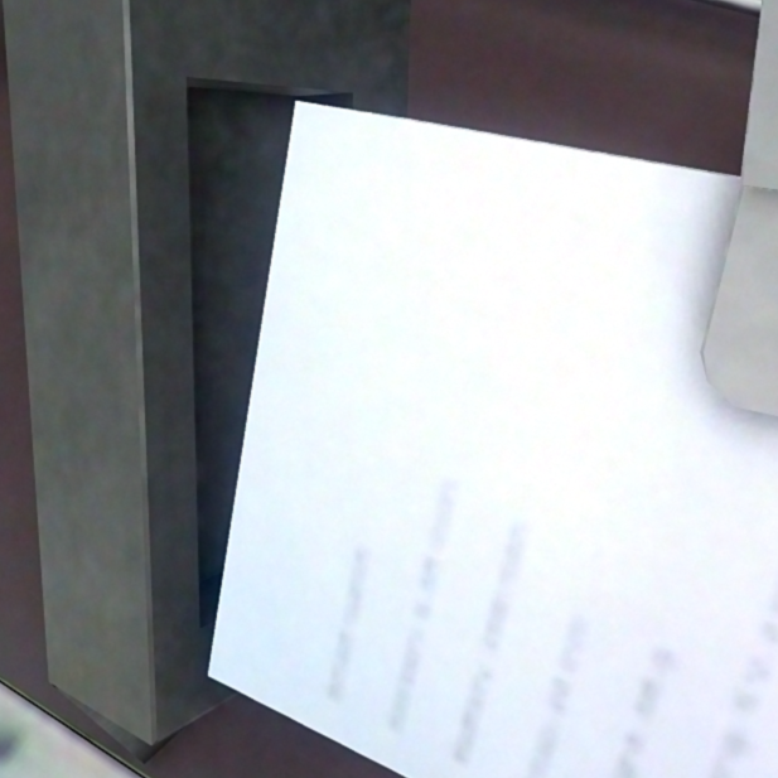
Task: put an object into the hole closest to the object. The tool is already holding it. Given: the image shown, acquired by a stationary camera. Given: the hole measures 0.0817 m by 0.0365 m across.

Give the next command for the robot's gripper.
Swing the object's rear end 6 deg toward the top of the picture and 14 deg toward the viewer, pivoting on its leading end. Turn it 2 deg anticlockwise, as seen from its rear end. Shift the object 5 mm toward the top of the picture and 7 mm away from the viewer. Then guide it straight in.
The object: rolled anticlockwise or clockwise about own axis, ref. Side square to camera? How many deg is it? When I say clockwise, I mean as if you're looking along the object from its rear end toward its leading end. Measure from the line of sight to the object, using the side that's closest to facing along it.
19 deg anticlockwise
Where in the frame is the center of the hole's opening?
(278, 353)
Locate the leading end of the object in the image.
(310, 391)
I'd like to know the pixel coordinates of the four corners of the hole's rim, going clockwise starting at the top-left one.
(186, 76), (353, 92), (345, 555), (199, 628)
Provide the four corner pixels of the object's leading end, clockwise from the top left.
(295, 100), (409, 118), (320, 586), (207, 675)
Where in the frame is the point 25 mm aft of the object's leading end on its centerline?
(472, 444)
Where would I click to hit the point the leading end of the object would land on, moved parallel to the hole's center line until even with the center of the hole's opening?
(244, 377)
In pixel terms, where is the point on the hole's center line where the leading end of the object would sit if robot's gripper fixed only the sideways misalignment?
(344, 365)
